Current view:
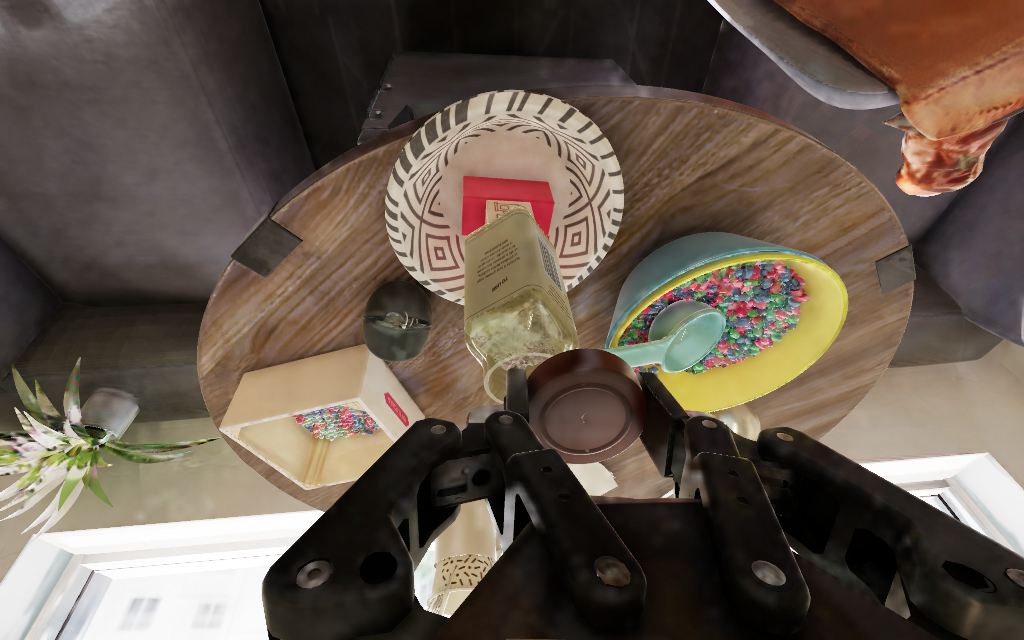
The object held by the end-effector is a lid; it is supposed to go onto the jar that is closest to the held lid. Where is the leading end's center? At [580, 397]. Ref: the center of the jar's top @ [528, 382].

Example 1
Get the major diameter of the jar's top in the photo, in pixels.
89 px
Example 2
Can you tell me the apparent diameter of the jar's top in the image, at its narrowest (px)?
54 px
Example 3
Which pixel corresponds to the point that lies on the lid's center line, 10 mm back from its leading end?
[584, 416]
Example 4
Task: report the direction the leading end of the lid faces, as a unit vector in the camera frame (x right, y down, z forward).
[-0.01, -0.50, 0.87]
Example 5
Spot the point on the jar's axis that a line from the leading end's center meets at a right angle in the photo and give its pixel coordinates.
[533, 421]
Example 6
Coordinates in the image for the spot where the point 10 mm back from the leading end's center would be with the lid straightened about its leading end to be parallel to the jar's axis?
[585, 420]
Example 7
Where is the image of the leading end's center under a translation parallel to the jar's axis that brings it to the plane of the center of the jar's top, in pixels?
[571, 358]
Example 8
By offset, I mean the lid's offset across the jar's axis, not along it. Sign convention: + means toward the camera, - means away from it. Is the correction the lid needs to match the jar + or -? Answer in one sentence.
The correction is -.
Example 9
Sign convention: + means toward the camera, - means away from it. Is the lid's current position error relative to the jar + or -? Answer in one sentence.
The error is +.
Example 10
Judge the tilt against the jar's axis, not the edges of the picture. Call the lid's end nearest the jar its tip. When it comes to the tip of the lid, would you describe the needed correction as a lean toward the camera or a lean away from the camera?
Toward
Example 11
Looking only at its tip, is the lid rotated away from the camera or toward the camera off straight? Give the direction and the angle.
Away from the camera, 15°
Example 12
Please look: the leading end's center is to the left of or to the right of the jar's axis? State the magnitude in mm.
Right, 19 mm
